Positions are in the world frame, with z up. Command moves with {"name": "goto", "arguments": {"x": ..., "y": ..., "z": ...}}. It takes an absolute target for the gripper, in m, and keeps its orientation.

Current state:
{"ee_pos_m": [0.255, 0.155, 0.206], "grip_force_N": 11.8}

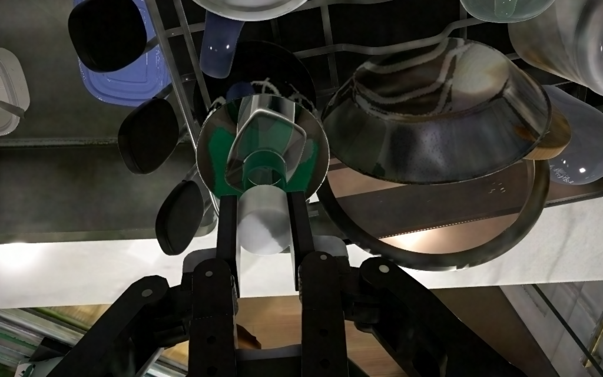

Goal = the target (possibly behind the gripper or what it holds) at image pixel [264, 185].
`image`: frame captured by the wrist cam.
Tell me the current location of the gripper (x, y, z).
[0.255, 0.155, 0.206]
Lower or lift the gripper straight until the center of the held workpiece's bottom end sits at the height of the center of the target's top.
{"name": "goto", "arguments": {"x": 0.255, "y": 0.155, "z": 0.192}}
